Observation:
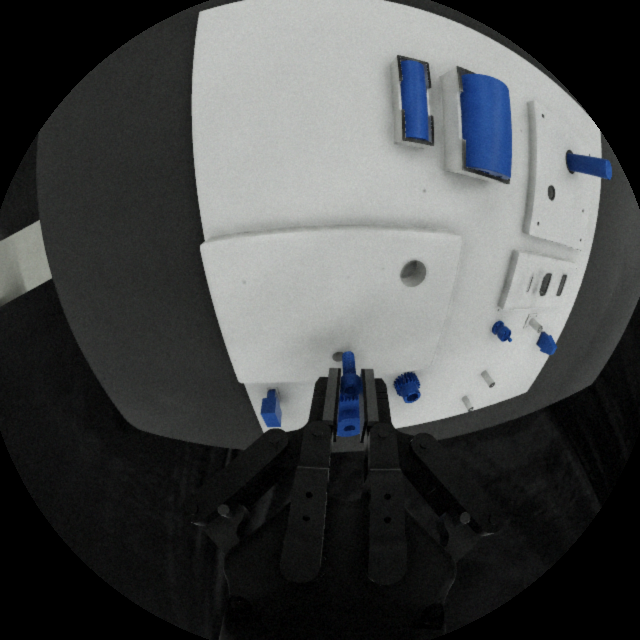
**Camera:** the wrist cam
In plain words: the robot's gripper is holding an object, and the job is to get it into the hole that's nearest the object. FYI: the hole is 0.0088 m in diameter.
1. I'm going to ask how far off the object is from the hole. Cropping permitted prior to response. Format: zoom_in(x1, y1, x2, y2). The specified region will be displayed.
zoom_in(300, 320, 400, 420)
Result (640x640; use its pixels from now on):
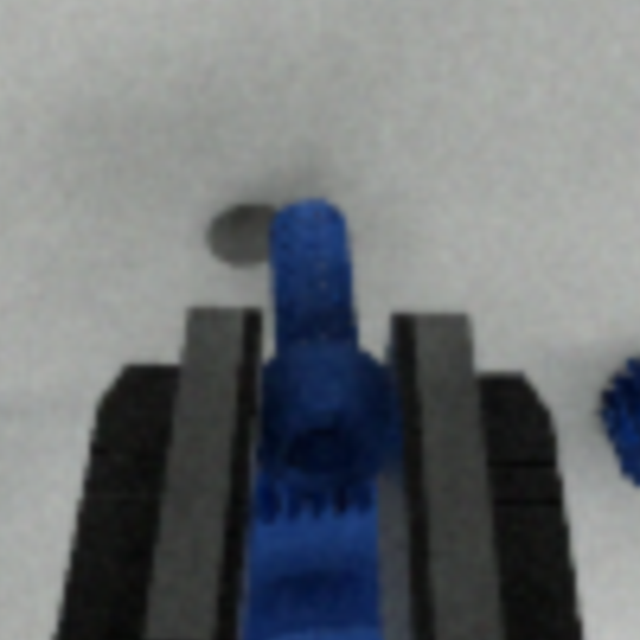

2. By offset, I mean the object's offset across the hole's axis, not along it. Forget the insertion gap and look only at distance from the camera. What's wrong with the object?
Too close to the camera.

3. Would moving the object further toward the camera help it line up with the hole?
No

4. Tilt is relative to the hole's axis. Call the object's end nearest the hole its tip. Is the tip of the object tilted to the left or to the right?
The tip is tilted to the right.

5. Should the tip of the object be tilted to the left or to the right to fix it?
The tip should be tilted to the left.

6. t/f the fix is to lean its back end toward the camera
true

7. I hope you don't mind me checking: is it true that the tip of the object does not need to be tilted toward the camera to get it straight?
Yes
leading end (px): (308, 227)
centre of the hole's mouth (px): (249, 236)
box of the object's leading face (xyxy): [269, 199, 347, 255]
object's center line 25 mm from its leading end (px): (321, 421)
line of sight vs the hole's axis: 42°
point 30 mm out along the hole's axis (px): (289, 451)
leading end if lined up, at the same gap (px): (253, 259)
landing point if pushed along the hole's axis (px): (302, 204)
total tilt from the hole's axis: 7°
